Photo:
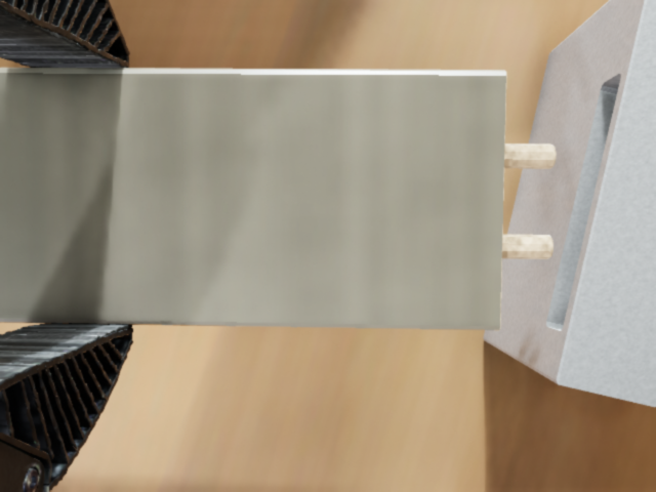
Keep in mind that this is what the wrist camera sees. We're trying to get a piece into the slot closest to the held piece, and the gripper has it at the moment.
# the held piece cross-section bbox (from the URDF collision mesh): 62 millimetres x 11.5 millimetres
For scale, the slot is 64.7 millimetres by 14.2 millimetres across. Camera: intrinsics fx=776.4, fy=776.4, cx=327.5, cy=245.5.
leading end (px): (552, 201)
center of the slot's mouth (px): (582, 203)
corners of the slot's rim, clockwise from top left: (601, 84), (622, 71), (561, 331), (545, 325)
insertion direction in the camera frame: [0.97, 0.23, 0.00]
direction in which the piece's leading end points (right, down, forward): [1.00, 0.01, -0.03]
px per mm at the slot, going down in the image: 4.0
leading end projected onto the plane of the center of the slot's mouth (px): (589, 210)
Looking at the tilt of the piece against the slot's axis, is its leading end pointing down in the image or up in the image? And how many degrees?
up, 12.5°
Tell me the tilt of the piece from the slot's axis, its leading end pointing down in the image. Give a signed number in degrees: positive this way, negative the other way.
-12.5
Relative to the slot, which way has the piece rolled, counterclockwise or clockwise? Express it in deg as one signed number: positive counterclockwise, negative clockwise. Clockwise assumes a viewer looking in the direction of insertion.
-3.9
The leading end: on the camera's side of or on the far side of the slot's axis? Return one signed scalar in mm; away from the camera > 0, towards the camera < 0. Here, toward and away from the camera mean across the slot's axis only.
-6.6
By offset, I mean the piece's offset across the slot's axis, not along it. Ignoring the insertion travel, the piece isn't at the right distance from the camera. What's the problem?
It's too close to the camera.
